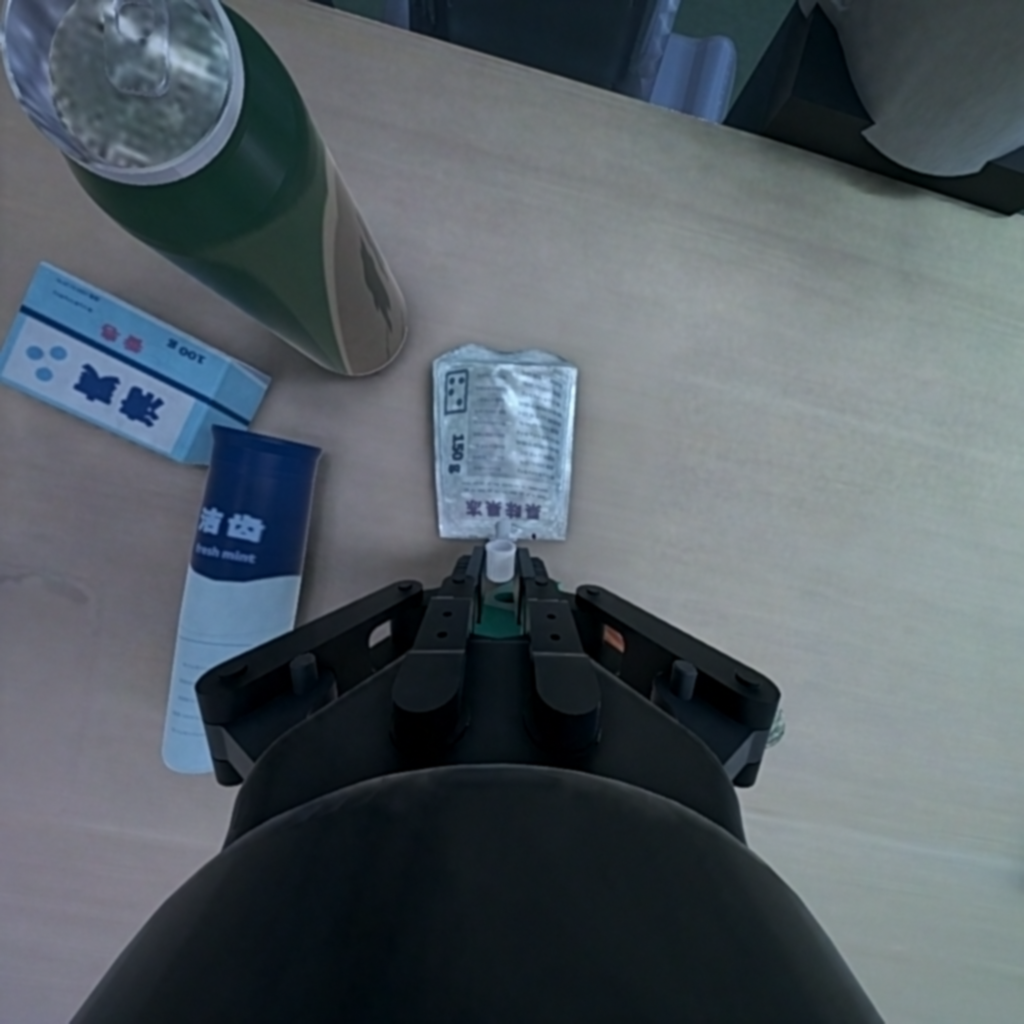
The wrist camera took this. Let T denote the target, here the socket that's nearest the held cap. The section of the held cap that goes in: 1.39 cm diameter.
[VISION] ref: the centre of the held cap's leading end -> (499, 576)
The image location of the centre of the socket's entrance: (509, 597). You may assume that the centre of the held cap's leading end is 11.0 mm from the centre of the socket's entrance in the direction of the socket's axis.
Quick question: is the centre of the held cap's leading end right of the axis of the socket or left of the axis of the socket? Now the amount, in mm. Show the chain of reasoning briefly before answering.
Leading end at (499, 576), socket at (509, 597)
Gap along the axis ≈ 11.0 mm
Pushed straight in, it lands at (499, 597)
Its miss has a component of 10.6 px left
Scale that way ≈ 1.94 px/mm
Offset = 10.6 / 1.94 = 5.5 mm
Final answer: Left, 5.5 mm
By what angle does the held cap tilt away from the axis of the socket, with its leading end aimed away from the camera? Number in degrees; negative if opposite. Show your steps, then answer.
If it were straight, the held cap would be seen about 74° from end-on
It's seen about 59° from end-on
Its rear end leans 74 - 59 = 15° towards the camera, so its leading end points away from the camera
Final answer: +15
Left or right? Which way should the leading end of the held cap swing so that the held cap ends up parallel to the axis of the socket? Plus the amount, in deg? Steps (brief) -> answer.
Leading end at (499, 576)
10 mm back along its center line: (500, 558)
If it were straight, that would be at (500, 557)
The difference has a component of 0.1 px right
At about 1.98 px/mm, that's 0.1 / 1.98 = 0.1 mm
Its rear end leans asin(0.1 / 10) = 1° that way, so its leading end points left
Final answer: Right, 1°
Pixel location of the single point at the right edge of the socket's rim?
(525, 597)
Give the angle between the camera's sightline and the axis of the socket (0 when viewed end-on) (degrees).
70°
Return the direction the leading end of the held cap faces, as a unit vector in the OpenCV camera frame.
[-0.04, 0.95, 0.32]
